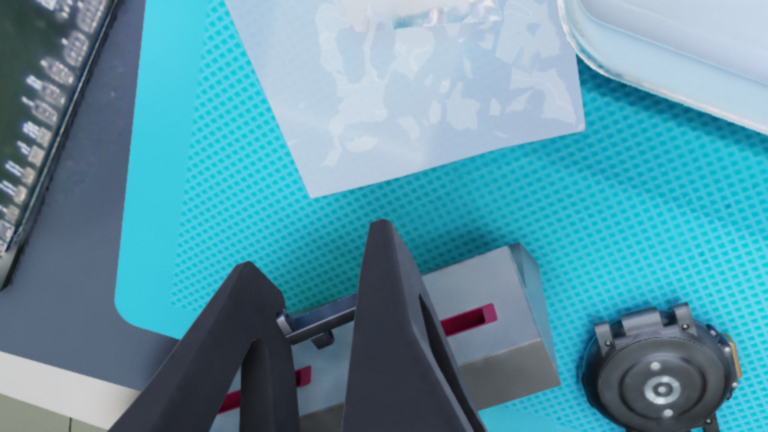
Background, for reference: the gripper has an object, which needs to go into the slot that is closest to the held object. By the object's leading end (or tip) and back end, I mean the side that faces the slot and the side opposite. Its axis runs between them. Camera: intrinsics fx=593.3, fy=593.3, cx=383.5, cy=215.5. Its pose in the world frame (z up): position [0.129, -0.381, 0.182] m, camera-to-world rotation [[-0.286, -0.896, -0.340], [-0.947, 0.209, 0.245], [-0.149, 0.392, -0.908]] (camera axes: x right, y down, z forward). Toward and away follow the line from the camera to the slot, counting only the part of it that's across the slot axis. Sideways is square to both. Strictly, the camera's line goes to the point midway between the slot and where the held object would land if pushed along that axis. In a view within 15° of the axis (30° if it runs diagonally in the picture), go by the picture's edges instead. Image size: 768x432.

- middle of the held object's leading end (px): (361, 329)
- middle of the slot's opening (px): (430, 333)
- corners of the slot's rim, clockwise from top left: (378, 343), (481, 307), (485, 322), (379, 358)
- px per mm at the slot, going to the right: 4.1
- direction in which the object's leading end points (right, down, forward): [0.41, 0.71, 0.57]
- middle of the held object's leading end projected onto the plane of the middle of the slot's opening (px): (400, 386)
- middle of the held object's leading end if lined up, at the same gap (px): (396, 274)
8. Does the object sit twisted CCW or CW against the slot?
It sits twisted 2.8° CCW.
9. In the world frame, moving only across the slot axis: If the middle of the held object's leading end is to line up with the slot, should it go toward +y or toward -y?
-y
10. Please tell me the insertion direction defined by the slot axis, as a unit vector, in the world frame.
[-0.95, -0.09, -0.30]
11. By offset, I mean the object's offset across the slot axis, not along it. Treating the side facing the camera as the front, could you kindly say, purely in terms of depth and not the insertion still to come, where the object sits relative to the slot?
In front of it
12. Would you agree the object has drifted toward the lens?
Yes
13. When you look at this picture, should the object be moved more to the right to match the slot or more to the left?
right
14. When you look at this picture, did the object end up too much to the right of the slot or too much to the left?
left
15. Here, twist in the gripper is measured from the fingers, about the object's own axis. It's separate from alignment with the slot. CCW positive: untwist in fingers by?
-7.4°
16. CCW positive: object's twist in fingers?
+7.4°
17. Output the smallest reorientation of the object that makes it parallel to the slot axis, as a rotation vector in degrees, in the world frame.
[0, 0, -1]
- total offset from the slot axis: 15.4 mm
